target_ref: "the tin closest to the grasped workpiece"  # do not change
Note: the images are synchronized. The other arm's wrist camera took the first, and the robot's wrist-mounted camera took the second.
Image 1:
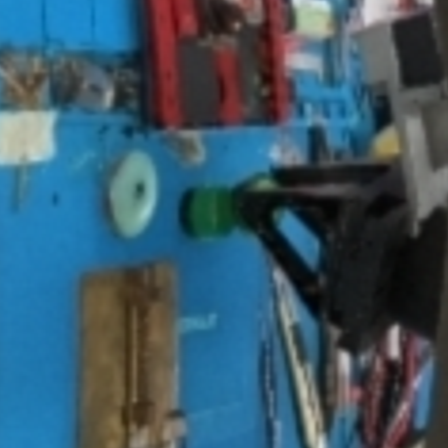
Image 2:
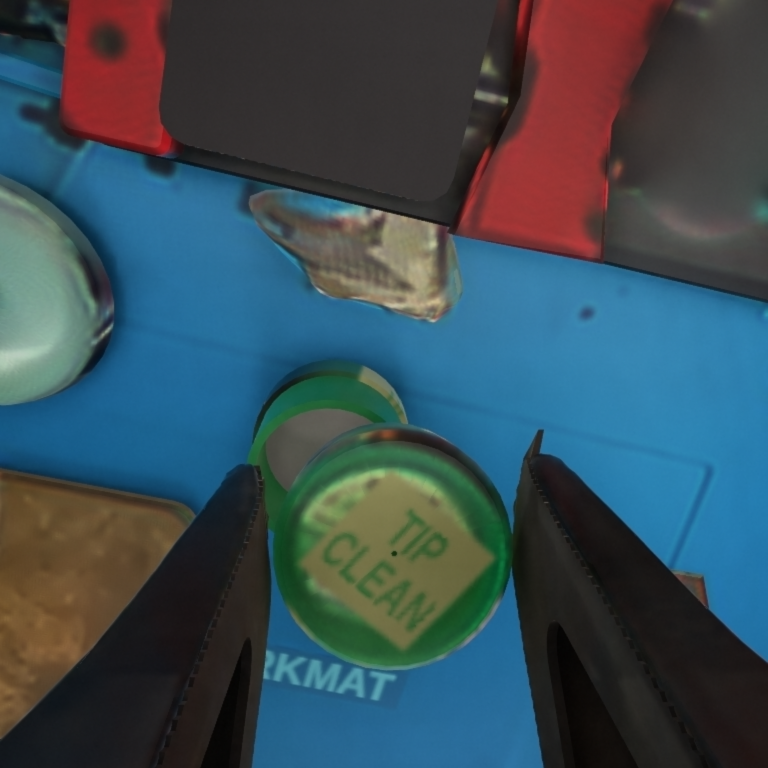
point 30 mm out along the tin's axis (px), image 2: [318, 588]
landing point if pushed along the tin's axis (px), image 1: [233, 211]
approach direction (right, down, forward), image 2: [-0.04, -0.28, 0.96]
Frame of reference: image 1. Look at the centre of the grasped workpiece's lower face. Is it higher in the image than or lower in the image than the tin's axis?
lower
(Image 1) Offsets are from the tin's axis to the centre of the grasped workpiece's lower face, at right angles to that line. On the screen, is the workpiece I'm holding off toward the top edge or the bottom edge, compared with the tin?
bottom
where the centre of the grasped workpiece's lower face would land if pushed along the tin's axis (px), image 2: [385, 495]
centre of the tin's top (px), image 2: [328, 478]
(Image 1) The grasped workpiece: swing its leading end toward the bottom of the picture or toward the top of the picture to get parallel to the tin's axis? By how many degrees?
16° up
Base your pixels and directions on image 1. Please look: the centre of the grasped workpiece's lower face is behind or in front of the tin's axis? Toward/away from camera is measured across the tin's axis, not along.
behind
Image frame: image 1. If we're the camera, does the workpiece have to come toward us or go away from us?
toward us
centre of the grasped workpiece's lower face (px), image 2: [388, 524]
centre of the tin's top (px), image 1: [224, 210]
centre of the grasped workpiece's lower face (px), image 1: [247, 210]
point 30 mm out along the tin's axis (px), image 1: [268, 207]
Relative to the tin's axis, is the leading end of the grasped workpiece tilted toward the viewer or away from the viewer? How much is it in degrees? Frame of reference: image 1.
5° away
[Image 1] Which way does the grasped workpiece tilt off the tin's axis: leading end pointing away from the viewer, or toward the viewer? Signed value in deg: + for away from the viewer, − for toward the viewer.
5
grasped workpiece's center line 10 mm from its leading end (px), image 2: [391, 540]
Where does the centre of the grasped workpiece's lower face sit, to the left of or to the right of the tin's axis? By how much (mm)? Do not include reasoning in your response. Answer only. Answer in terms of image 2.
9.0 mm right
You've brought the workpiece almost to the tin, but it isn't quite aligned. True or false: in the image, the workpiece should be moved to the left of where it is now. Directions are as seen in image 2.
True
